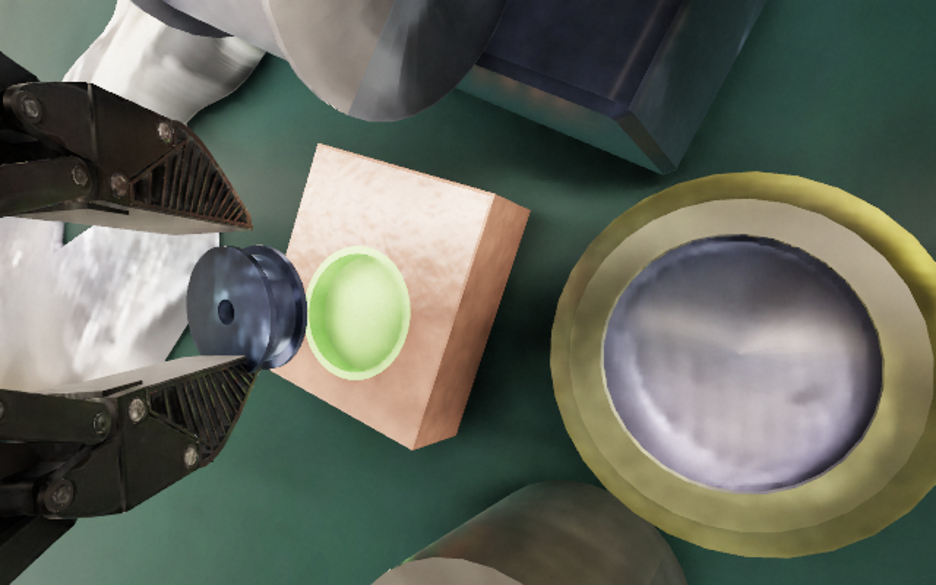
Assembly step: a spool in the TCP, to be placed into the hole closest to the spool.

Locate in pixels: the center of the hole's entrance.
(354, 312)

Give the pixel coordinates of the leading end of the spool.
(263, 307)

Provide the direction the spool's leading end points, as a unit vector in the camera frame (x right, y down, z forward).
[0.53, -0.08, 0.85]

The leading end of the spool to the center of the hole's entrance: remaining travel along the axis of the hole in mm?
31 mm

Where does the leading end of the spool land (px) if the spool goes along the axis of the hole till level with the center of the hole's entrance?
(328, 309)

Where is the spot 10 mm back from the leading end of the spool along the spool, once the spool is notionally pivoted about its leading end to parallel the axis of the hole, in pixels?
(239, 306)

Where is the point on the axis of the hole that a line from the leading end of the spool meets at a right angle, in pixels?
(291, 310)

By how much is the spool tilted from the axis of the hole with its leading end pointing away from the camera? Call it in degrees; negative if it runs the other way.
-4

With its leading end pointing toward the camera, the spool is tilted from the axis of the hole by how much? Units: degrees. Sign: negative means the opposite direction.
4

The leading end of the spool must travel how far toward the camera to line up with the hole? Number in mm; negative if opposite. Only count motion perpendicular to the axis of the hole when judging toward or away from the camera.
12

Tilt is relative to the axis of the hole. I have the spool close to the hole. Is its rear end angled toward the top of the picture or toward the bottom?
Bottom

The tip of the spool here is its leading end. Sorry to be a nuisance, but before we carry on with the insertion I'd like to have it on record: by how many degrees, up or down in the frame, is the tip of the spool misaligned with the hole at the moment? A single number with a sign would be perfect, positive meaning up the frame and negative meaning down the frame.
+8°

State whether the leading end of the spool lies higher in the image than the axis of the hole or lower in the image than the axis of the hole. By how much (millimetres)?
Higher, 1 mm

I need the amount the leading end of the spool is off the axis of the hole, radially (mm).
12 mm
